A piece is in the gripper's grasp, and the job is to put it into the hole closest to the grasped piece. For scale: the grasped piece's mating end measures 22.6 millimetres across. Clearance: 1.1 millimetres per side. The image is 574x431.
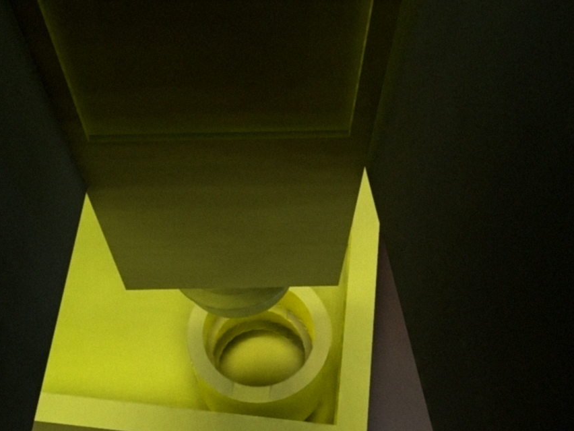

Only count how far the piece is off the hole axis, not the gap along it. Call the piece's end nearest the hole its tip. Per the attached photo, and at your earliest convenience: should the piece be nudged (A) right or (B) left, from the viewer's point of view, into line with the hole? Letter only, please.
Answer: A
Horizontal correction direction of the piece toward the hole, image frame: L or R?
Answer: R
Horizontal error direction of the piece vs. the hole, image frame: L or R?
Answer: L
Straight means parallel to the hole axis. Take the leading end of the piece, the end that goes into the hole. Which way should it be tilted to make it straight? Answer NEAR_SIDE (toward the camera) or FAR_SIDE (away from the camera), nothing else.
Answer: NEAR_SIDE
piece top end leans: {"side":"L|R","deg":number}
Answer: {"side":"R","deg":2}
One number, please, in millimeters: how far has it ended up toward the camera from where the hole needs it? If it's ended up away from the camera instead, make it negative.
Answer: +2.4 mm
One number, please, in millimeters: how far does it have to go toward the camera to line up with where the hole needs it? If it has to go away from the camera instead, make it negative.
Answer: -2.4 mm
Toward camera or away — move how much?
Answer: 2.4 mm away from the camera.
